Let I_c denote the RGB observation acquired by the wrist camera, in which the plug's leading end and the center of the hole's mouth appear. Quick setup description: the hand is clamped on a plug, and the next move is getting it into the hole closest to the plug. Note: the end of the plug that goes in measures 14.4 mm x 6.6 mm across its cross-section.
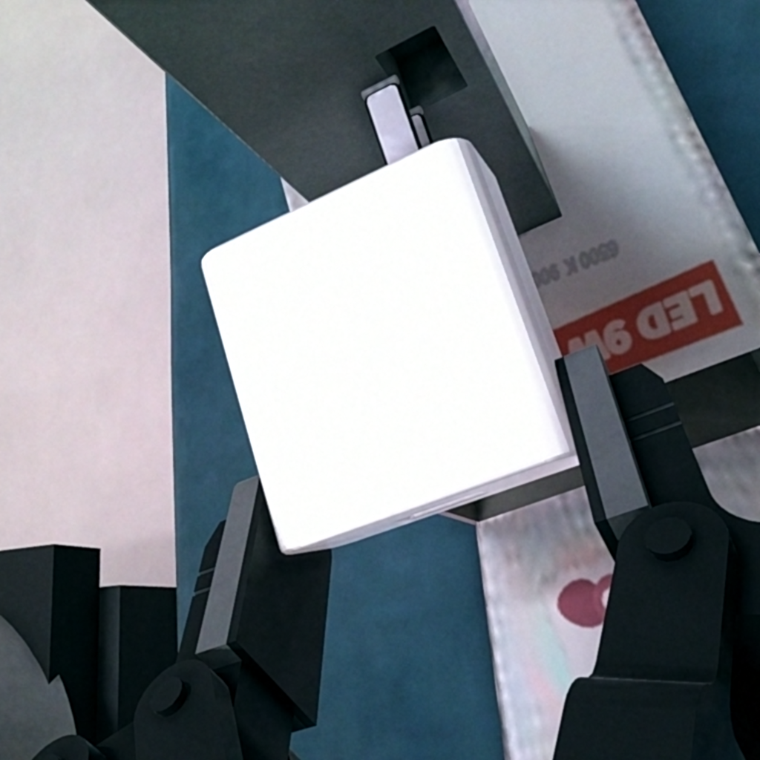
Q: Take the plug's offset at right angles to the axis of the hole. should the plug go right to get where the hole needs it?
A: yes
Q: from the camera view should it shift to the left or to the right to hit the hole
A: to the right
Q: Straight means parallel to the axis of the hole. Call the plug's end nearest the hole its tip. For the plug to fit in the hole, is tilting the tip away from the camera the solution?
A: Yes
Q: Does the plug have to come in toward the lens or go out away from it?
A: in
